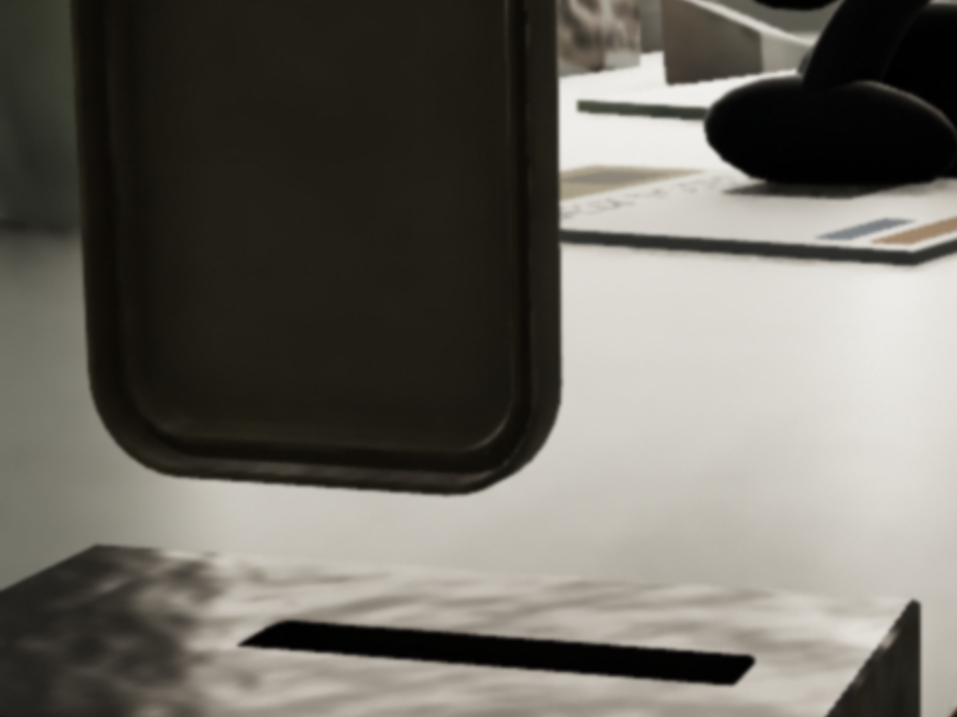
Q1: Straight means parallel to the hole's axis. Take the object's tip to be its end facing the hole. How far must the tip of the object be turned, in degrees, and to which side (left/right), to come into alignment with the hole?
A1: 2 degrees, right
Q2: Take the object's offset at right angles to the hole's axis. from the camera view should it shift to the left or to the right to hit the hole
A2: to the right
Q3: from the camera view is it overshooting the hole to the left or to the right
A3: to the left
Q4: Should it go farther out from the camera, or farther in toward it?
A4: Farther in toward the camera, 12.6 mm.
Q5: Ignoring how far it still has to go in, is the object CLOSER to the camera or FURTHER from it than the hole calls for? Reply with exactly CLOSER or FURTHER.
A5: FURTHER
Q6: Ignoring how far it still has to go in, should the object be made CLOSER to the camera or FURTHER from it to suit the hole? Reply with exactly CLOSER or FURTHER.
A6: CLOSER
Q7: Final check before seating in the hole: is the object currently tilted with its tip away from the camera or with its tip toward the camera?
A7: It is tilted with its tip 3° toward the camera.
